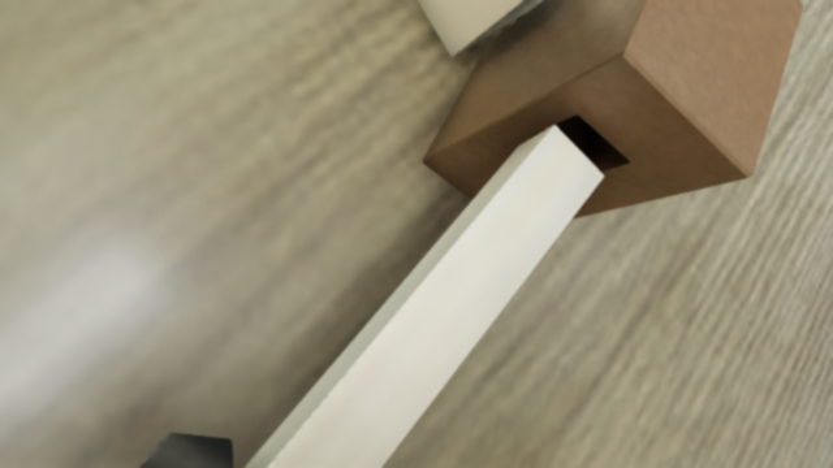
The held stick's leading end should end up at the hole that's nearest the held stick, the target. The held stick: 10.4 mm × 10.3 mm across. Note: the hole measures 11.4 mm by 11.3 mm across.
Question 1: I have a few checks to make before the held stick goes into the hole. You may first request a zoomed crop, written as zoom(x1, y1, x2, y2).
zoom(330, 30, 730, 430)
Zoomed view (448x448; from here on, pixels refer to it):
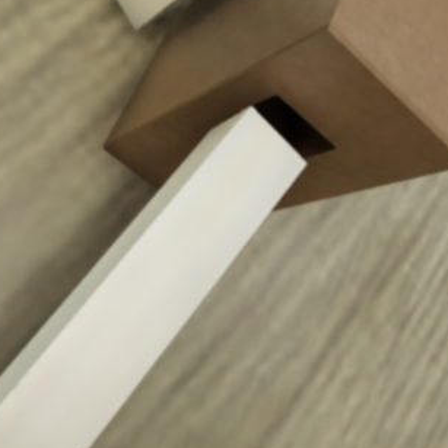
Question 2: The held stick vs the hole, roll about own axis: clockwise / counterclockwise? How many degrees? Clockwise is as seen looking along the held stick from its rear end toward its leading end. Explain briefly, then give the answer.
Across its leading end, its midline runs from (230, 117) to (284, 172)
Matched to the hole, that would run from (233, 116) to (281, 173)
So it's rolled about 7° counterclockwise
=> Counterclockwise, 7°
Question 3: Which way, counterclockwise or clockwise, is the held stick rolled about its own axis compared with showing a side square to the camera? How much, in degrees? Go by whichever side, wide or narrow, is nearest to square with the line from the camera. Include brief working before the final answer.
Across its leading end, its midline runs from (230, 117) to (284, 172)
Square to the camera, that would run from (226, 121) to (289, 169)
So it's rolled about 15° clockwise
=> Clockwise, 15°
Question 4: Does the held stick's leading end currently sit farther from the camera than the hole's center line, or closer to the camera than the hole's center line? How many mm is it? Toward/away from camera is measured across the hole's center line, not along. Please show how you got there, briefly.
Leading end at (257, 145), hole at (275, 134)
Gap along the axis ≈ 3.3 mm
Pushed straight in, it lands at (266, 126)
Its miss has a component of 3.8 px closer to the camera
Scale that way ≈ 4.45 px/mm
Offset = 3.8 / 4.45 = 0.9 mm
=> Closer, 0.9 mm
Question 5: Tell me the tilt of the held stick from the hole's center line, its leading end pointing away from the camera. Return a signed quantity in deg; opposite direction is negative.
0
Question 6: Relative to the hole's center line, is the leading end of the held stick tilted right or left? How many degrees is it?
Right, 12°
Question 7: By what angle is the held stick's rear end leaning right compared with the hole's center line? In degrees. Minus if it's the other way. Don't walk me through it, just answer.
-12
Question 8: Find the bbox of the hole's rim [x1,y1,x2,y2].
[219, 94, 337, 167]
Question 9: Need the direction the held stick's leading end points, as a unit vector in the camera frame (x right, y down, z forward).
[0.62, -0.72, 0.31]
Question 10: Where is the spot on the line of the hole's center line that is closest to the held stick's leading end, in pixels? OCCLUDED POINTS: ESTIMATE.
(267, 153)
